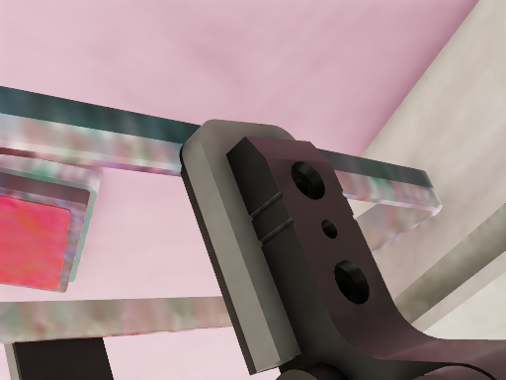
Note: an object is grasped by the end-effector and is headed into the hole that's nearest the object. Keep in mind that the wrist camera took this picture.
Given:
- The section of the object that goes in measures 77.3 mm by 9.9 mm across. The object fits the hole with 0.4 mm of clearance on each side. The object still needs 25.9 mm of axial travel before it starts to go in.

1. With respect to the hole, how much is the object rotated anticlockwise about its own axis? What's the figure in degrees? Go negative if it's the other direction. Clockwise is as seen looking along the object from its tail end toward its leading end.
-1
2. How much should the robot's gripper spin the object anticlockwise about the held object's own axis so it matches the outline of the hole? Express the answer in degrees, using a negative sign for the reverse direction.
1
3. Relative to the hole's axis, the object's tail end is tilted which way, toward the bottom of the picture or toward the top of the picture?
down
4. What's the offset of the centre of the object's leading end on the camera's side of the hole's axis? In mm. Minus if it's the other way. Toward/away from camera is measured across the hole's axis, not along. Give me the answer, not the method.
-10
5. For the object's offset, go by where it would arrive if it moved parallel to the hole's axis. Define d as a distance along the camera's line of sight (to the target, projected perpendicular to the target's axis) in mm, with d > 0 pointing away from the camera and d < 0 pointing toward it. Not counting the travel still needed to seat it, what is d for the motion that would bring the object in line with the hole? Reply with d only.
-10
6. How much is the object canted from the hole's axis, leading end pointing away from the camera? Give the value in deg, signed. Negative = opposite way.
26
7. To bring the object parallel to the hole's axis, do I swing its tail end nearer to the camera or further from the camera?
further
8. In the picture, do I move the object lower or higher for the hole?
Move it lower in the picture.
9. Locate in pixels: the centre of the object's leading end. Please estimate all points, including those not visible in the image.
[327, 260]
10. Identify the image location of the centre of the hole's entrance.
[427, 290]
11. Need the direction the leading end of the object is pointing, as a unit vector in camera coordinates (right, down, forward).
[0.74, 0.11, 0.66]
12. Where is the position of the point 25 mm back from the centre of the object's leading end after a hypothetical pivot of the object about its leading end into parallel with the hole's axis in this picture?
[241, 242]
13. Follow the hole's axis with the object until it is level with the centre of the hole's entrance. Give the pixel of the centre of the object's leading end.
[410, 277]
